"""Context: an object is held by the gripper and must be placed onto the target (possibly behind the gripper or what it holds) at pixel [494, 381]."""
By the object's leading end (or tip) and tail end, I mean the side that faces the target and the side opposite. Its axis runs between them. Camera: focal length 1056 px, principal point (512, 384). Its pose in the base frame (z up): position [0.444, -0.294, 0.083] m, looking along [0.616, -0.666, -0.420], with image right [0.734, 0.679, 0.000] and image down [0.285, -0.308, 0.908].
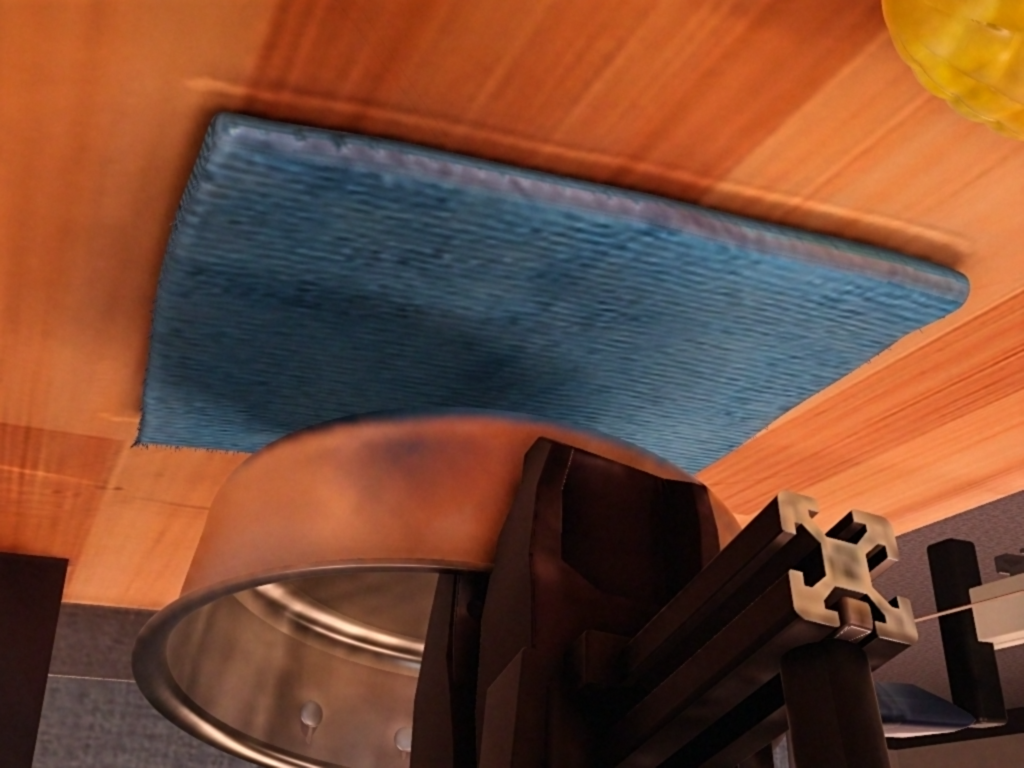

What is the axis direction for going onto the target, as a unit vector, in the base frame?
[0.00, 0.00, -1.00]
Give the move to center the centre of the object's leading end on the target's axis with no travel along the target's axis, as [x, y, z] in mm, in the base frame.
[-5.4, 9.0, 0.0]
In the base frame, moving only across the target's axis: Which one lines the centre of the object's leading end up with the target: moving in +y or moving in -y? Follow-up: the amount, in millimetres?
+y, 9.0 mm
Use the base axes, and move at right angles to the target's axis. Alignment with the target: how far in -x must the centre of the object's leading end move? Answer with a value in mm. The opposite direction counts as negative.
+5.4
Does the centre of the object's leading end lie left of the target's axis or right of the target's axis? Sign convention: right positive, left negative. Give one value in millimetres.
-1.9
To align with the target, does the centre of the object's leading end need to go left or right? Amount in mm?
Right, 1.9 mm
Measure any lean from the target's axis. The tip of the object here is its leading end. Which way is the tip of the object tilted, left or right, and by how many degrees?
Right, 5 degrees
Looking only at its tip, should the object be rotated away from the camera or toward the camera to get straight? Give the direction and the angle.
Toward the camera, 12°
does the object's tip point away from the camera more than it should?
yes
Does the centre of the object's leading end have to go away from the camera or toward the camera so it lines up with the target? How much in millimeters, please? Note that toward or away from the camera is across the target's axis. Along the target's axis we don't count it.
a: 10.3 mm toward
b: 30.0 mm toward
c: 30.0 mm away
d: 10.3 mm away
a
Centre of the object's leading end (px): (481, 550)
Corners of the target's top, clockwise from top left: (169, 119), (983, 294), (652, 507), (133, 445)
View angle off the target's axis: 65°
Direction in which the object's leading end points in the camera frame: [0.07, -0.79, 0.60]
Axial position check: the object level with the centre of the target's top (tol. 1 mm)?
No
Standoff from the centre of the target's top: 26.9 mm
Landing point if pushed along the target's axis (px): (482, 405)
